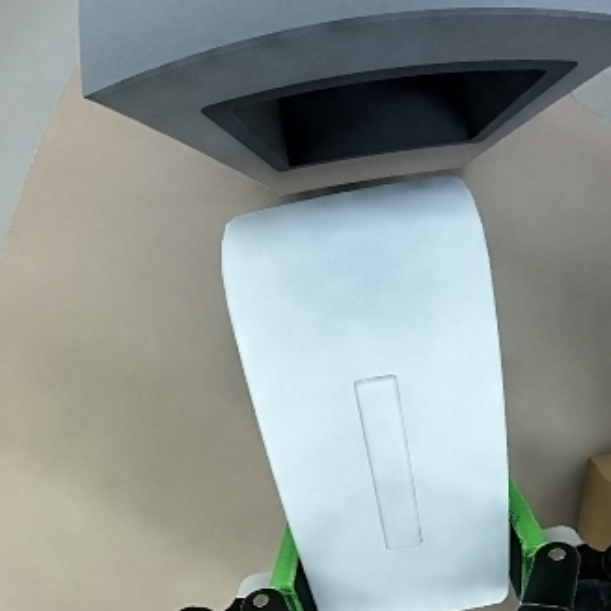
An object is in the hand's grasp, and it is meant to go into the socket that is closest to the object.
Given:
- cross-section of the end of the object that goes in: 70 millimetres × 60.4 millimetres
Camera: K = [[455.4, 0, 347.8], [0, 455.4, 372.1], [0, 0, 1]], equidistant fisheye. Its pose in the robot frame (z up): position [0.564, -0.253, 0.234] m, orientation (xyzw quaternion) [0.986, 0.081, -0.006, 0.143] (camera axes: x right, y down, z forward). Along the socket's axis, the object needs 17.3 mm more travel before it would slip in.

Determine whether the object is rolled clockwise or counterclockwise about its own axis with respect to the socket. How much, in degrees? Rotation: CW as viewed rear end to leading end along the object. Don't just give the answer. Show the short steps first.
Across its leading end, its midline runs from (245, 218) to (446, 180)
Matched to the socket, that would run from (245, 218) to (446, 180)
So it's rolled about 0°
Answer: 0°
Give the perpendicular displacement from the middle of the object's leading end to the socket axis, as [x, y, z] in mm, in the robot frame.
[13.9, 4.7, 8.7]
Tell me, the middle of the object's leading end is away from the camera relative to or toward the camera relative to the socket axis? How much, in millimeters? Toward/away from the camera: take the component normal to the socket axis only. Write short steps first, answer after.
Leading end at (344, 196), socket at (386, 124)
Gap along the axis ≈ 17.3 mm
Pushed straight in, it lands at (334, 140)
Its miss has a component of 6.8 px away from the camera
Scale that way ≈ 0.82 px/mm
Offset = 6.8 / 0.82 = 8.3 mm
Answer: Away, 8.3 mm
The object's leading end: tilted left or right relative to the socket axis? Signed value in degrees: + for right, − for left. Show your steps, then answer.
Leading end at (344, 196)
50 mm back along its center line: (376, 361)
If it were straight, that would be at (372, 362)
The difference has a component of 3.1 px right
At about 3.29 px/mm, that's 3.1 / 3.29 = 0.9 mm
Its rear end leans asin(0.9 / 50) = 1° that way, so its leading end points left
Answer: -1
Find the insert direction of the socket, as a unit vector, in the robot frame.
[-0.32, 0.95, 0.00]
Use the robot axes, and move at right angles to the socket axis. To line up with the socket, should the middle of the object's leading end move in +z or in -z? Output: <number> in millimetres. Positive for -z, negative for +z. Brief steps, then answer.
Move right ≈ 14.9 mm, along [0.95, 0.32, 0.03]
Move away from the camera ≈ -8.3 mm, along [0.03, 0.01, -1.00]
z: 14.9 × 0.03 + -8.3 × -1.0 = 8.7 mm
Answer: -8.7
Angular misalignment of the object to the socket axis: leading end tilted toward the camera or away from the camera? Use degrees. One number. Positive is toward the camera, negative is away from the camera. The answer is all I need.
+1
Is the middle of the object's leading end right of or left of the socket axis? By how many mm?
Left, 14.9 mm
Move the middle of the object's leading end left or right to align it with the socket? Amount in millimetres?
Right, 14.9 mm
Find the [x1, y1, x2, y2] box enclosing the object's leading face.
[223, 170, 461, 220]
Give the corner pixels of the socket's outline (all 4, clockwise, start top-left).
(229, 109), (551, 69), (471, 140), (289, 167)
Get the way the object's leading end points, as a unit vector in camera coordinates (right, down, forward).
[-0.19, -0.94, -0.29]
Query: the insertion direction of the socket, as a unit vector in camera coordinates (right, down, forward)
[-0.17, -0.95, -0.27]
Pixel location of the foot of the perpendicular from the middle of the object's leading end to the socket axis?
(397, 185)
